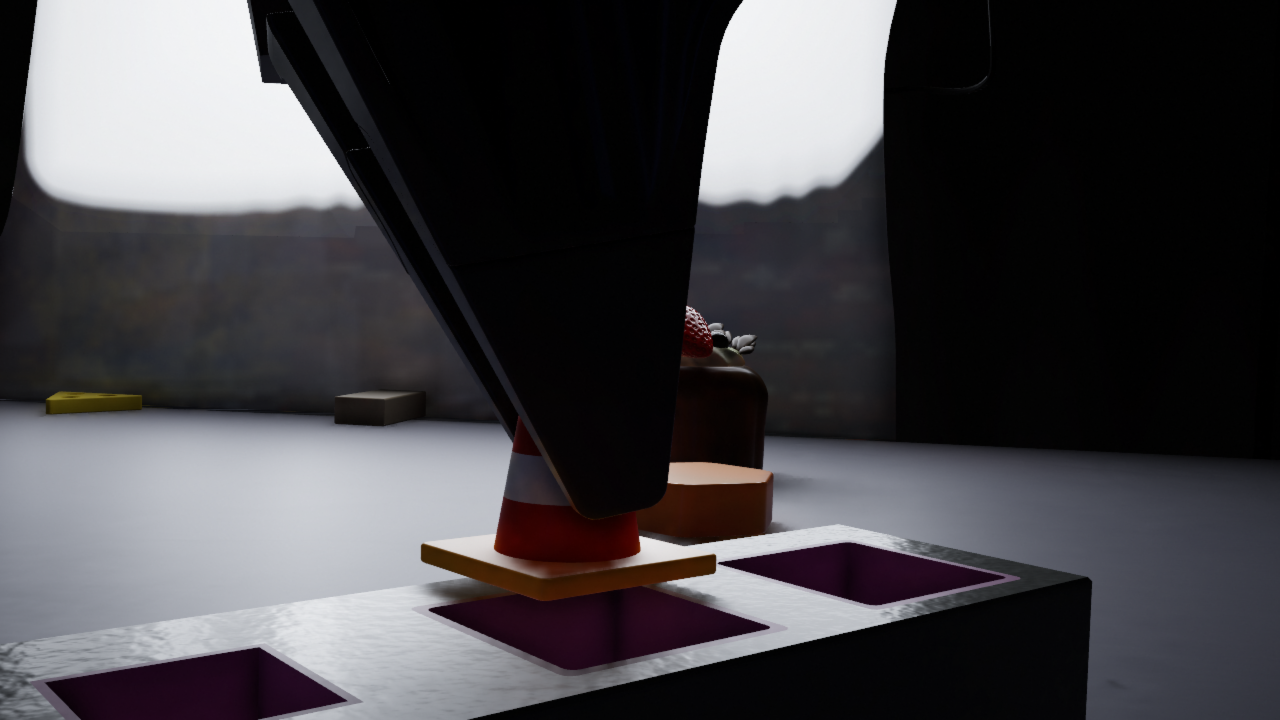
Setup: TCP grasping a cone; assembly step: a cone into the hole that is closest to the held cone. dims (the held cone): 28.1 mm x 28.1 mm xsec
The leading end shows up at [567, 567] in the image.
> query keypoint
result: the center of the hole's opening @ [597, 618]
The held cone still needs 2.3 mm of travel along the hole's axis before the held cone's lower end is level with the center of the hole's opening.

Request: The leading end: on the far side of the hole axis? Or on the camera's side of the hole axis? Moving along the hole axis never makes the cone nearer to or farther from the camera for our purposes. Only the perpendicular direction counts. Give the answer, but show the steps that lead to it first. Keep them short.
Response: Leading end at [567, 567], hole at [597, 618]
Gap along the axis ≈ 2.3 mm
Pushed straight in, it lands at [566, 585]
Its miss has a component of 32.1 px away from the camera
Scale that way ≈ 2.02 px/mm
Offset = 32.1 / 2.02 = 15.9 mm
=> far side

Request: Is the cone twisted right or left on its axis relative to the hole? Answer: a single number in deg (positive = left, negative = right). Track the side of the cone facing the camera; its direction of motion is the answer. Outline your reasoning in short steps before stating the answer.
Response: Across its leading end, its midline runs from [475, 580] to [649, 556]
Matched to the hole, that would run from [474, 580] to [649, 556]
So it's rolled about 1° right
=> -1

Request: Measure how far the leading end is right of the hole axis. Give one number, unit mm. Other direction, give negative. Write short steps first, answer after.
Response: Leading end at [567, 567], hole at [597, 618]
Gap along the axis ≈ 2.3 mm
Pushed straight in, it lands at [566, 585]
Its miss has a component of 31.1 px left
Scale that way ≈ 8.11 px/mm
Offset = 31.1 / 8.11 = 3.8 mm
=> -3.8

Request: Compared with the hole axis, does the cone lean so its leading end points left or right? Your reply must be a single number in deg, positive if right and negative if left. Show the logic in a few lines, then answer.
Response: Leading end at [567, 567]
10 mm back along its center line: [568, 491]
If it were straight, that would be at [569, 491]
The difference has a component of 0.3 px left
At about 7.74 px/mm, that's 0.3 / 7.74 = 0.0 mm
Its top leans asin(0.0 / 10) = 0° that way
=> 0

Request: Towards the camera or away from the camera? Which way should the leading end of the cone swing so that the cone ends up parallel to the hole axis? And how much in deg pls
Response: 1° away
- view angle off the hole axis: 75°
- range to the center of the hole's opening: 14.5 cm
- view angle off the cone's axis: 78°
